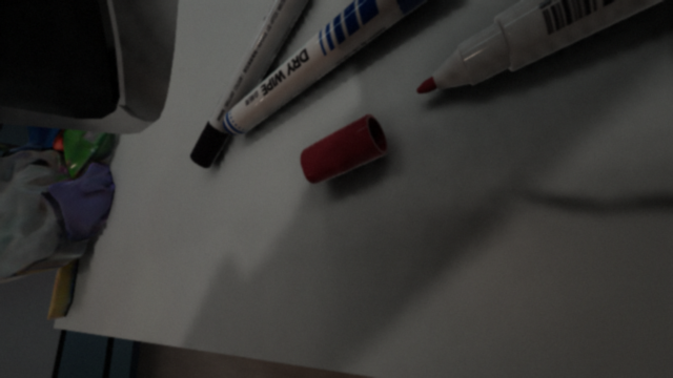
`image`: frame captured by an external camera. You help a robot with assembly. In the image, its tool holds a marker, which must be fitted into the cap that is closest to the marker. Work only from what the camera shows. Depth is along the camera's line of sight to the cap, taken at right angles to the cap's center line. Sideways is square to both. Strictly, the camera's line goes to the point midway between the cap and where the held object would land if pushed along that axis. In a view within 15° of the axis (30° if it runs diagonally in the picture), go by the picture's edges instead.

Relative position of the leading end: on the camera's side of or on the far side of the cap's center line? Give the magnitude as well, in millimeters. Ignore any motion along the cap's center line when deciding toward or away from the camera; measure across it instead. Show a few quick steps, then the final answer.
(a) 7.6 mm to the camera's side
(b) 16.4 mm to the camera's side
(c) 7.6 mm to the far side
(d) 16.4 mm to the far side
Leading end at x=416, y=92, cap at x=377, y=134
Gap along the axis ≈ 15.1 mm
Pushed straight in, it lands at x=376, y=113
Its miss has a component of 6.9 px away from the camera
Scale that way ≈ 0.91 px/mm
Offset = 6.9 / 0.91 = 7.6 mm
Final answer: c
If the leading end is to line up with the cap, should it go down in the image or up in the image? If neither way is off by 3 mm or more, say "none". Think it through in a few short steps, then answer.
Leading end at x=416, y=92, cap at x=377, y=134
Gap along the axis ≈ 15.1 mm
Pushed straight in, it lands at x=376, y=113
Its miss has a component of 18.7 px up in the image
Scale that way ≈ 2.9 px/mm
Offset = 18.7 / 2.9 = 6.4 mm
Final answer: down
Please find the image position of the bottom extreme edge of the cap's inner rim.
x=385, y=150
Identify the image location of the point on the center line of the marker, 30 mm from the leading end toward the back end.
x=534, y=28
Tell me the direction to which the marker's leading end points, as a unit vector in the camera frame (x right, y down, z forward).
[-0.76, 0.27, 0.58]
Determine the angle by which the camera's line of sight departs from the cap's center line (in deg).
71 deg
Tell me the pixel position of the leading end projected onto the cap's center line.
x=421, y=113
